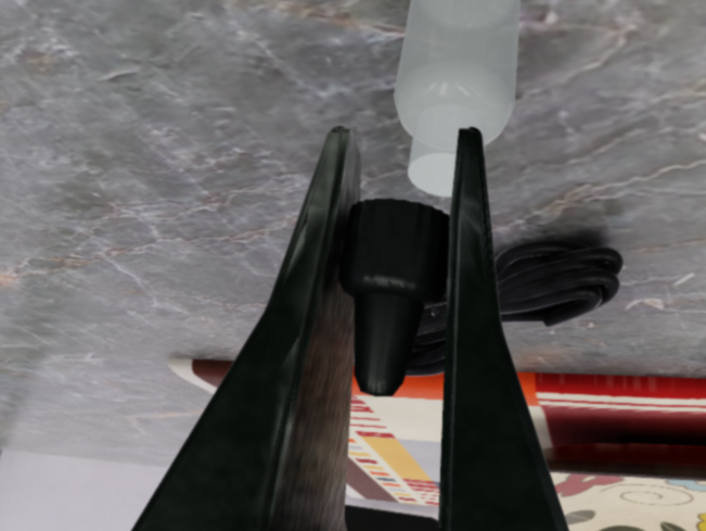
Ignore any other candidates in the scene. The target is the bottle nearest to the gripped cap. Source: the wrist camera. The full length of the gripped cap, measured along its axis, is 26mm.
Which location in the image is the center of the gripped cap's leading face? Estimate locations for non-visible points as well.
(401, 216)

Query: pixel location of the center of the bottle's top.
(445, 175)

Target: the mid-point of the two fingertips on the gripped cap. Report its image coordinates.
(414, 165)

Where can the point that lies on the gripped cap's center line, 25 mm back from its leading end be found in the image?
(377, 390)

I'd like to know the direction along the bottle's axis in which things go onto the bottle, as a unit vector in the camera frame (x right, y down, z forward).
[0.14, -0.85, 0.51]

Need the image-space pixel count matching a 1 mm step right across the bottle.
6.4

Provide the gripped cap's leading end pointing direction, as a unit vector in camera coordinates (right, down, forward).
[0.14, -0.95, 0.29]

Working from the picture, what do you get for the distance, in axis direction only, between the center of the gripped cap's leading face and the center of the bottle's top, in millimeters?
10.3 mm

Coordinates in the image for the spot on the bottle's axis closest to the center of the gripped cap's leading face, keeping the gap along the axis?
(438, 232)

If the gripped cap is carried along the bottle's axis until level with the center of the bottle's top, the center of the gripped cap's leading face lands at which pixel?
(410, 159)

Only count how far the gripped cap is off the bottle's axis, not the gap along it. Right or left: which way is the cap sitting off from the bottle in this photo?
left

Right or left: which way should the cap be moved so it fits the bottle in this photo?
right

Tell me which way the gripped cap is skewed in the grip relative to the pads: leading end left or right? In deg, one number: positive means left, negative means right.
-1

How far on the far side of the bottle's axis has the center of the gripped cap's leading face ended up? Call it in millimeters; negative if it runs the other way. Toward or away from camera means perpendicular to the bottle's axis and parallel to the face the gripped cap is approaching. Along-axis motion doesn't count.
-3.0

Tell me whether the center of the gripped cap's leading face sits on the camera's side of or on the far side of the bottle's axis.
Camera's side

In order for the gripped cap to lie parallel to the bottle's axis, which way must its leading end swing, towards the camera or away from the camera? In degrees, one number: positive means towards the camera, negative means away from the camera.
-14
